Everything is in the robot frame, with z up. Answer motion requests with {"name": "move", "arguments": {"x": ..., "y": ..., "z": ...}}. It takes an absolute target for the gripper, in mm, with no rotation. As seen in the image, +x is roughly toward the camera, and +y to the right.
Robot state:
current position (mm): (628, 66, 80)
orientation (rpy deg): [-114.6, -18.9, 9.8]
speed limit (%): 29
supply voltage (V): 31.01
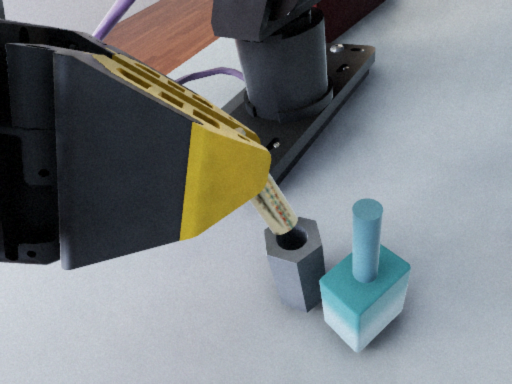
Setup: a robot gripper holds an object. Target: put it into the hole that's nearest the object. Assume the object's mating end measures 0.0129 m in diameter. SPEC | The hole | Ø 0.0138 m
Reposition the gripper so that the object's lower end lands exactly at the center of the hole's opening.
{"name": "move", "arguments": {"x": 631, "y": 68, "z": 74}}
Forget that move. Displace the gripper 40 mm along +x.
{"name": "move", "arguments": {"x": 668, "y": 66, "z": 80}}
